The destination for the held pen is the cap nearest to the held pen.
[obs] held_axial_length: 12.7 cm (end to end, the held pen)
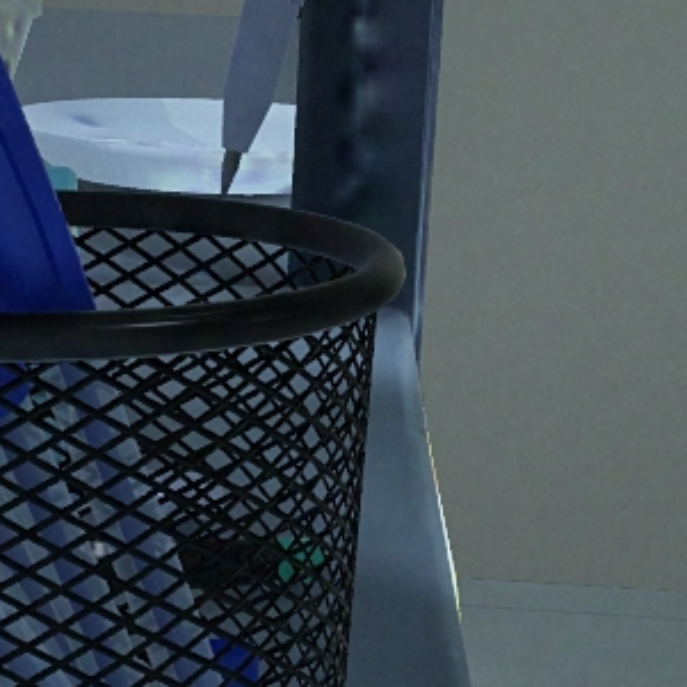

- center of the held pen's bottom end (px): [222, 198]
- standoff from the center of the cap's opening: 59 mm
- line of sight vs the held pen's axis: 88.8°

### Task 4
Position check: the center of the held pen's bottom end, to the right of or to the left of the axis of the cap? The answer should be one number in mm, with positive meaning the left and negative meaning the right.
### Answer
1

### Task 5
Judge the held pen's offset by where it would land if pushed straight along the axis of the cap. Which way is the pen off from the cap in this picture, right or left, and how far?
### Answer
Left, 1 mm
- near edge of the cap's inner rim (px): [223, 657]
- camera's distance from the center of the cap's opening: 32.9 cm
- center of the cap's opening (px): [223, 647]
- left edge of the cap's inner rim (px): [193, 647]
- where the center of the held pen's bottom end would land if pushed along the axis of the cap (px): [217, 648]
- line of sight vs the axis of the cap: 71.2°

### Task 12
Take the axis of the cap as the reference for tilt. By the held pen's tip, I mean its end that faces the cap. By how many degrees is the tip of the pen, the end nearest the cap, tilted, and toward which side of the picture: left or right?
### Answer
13.8° to the left
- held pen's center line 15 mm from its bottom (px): [252, 79]
